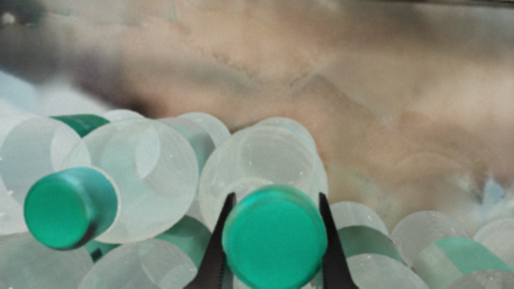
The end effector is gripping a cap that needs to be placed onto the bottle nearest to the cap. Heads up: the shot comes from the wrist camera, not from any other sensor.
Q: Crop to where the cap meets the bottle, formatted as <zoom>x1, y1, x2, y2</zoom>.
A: <zoom>170, 79, 380, 289</zoom>
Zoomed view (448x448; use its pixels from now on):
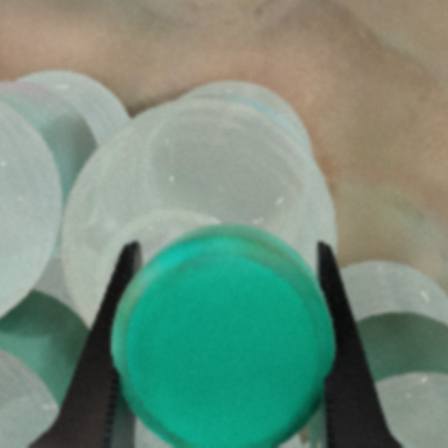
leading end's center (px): [228, 323]
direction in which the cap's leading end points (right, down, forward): [0.11, 0.01, 0.99]
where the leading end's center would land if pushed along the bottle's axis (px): [232, 298]

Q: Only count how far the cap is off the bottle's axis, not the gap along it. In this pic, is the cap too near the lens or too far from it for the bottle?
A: Too near

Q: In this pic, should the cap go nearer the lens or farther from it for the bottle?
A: Farther

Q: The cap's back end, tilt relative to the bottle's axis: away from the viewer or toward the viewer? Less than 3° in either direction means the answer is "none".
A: toward

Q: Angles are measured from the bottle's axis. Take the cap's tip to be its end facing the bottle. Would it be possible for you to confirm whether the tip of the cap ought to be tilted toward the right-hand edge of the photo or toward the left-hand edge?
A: It ought to be tilted toward the left-hand edge.
